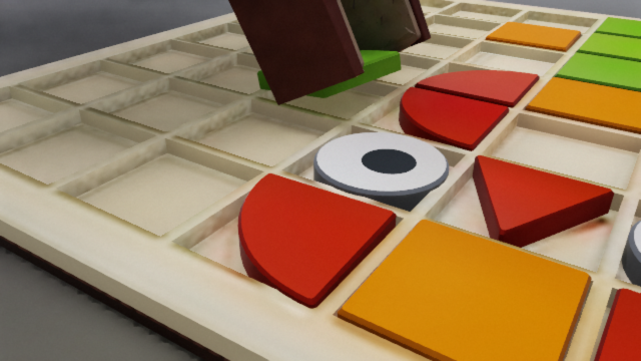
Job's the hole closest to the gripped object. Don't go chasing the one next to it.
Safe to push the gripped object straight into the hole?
No. Tilt the gripped object's tail end 9 deg to the right and 6 deg nearer to the camera, pivoting on its leading end. Roll it 16 deg anticlockwise, as seen from its tail end. Then guide it straight in.
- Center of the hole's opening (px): (329, 91)
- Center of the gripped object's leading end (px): (329, 79)
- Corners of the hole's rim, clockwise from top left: (256, 96), (314, 69), (399, 87), (348, 119)
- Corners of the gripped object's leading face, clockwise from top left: (259, 88), (333, 64), (402, 69), (324, 98)
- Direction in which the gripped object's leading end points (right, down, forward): [0.15, 0.91, 0.38]
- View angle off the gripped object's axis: 77 deg
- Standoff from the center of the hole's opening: 3 mm
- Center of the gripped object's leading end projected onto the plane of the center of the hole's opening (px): (329, 92)
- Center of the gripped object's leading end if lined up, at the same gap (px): (329, 78)
